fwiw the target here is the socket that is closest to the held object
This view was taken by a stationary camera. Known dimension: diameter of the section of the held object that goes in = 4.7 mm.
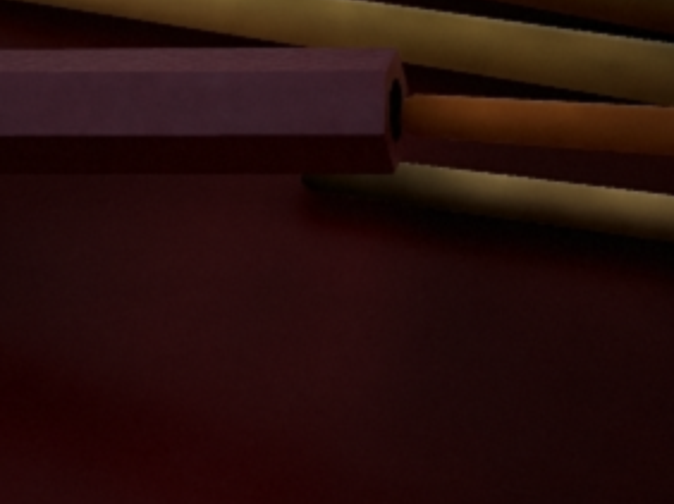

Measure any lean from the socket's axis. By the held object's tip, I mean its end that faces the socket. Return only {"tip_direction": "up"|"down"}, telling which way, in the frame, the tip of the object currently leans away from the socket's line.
{"tip_direction": "up"}
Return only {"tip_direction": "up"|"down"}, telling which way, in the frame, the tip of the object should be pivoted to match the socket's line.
{"tip_direction": "down"}
